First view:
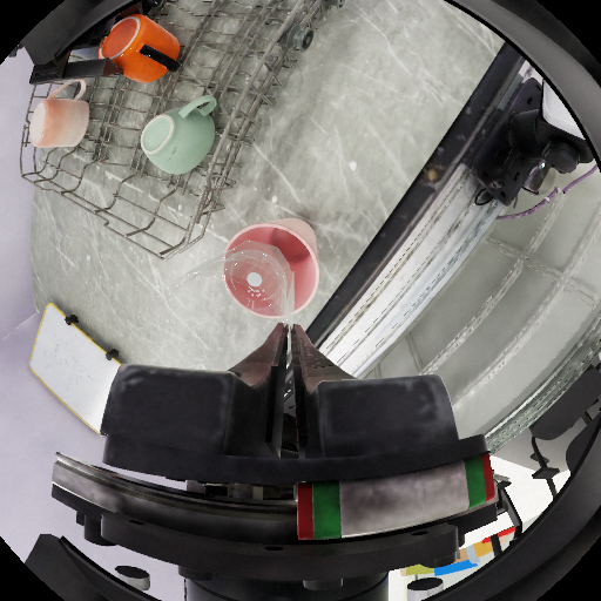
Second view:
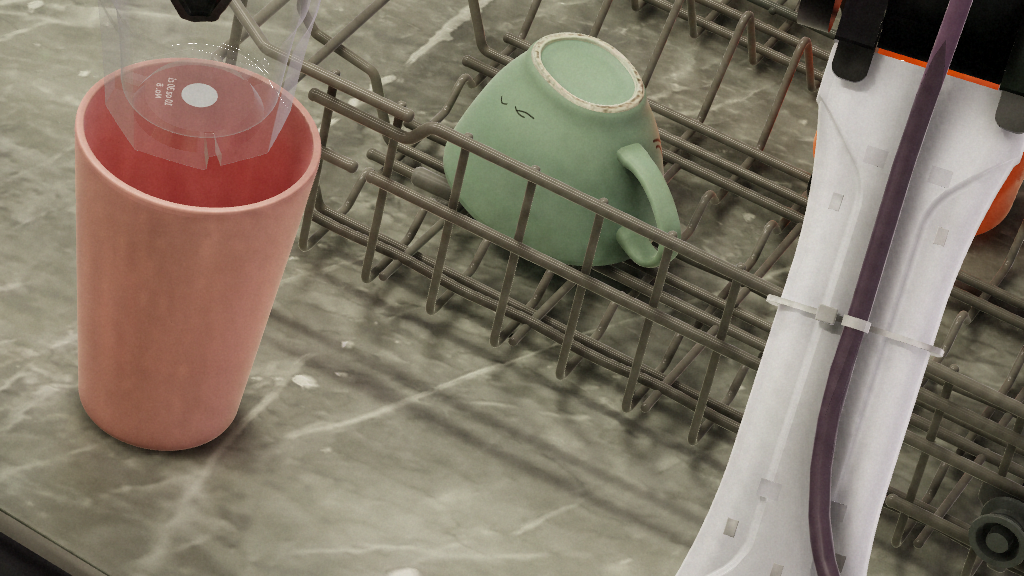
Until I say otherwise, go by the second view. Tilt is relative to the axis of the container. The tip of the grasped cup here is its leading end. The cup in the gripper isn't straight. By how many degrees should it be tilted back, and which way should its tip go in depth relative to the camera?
3°, tip toward the camera

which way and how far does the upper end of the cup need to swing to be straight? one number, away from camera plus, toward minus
+3°

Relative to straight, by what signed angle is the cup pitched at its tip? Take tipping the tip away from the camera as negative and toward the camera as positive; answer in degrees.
-3°

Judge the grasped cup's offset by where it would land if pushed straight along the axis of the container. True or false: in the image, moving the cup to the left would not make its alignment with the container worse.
False

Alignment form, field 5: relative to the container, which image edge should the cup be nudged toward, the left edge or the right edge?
Right edge

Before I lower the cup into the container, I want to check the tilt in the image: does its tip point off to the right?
Yes

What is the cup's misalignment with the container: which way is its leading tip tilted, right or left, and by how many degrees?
Right, 2 degrees

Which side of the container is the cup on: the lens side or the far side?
the far side

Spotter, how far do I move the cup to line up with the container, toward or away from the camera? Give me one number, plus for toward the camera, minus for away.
+10 mm

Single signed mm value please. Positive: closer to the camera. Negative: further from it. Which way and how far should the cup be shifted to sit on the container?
10
